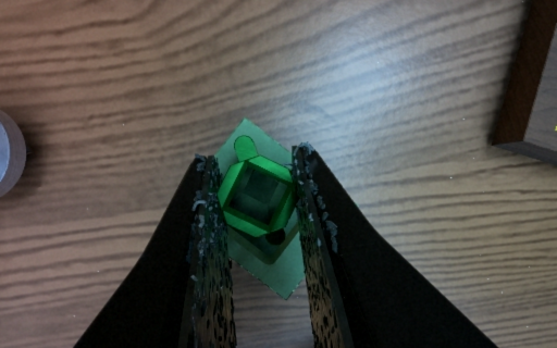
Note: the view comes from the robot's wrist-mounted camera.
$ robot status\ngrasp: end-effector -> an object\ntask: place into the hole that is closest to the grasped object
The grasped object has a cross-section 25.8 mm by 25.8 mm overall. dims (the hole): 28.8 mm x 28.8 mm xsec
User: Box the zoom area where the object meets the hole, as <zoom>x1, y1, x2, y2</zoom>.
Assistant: <zoom>160, 60, 420, 320</zoom>
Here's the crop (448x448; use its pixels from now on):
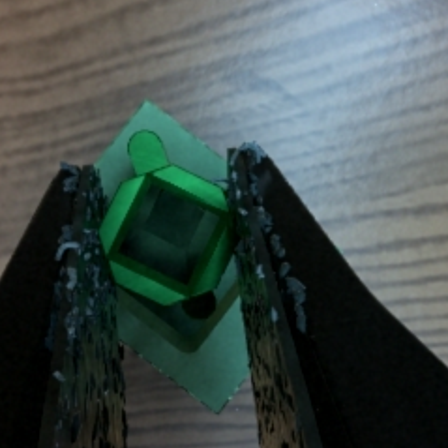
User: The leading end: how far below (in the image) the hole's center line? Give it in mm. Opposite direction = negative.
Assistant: -12.4
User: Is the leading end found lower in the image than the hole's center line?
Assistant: No
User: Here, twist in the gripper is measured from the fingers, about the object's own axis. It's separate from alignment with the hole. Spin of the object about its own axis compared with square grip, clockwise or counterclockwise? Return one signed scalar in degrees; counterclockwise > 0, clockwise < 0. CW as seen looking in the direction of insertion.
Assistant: -32
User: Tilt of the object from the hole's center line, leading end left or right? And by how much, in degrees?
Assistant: Right, 1°
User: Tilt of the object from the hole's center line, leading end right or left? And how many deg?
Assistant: Right, 1°
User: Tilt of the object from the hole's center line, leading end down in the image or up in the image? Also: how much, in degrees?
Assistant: Up, 1°
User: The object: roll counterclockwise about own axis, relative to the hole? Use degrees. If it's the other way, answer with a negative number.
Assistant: 12
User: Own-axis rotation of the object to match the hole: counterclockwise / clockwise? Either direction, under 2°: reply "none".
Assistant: Clockwise
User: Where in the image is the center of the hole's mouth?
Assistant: x=179, y=271
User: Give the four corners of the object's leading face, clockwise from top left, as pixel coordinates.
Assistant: x=147, y=137, x=254, y=190, x=202, y=297, x=94, y=245
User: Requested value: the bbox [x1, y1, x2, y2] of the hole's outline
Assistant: [90, 182, 267, 359]
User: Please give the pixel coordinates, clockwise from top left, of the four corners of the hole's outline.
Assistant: x=168, y=182, x=267, y=259, x=190, y=359, x=90, y=282
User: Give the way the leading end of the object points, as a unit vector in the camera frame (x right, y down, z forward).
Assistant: [-0.03, -0.01, 1.00]
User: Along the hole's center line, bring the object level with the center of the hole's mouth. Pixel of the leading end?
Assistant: x=175, y=216
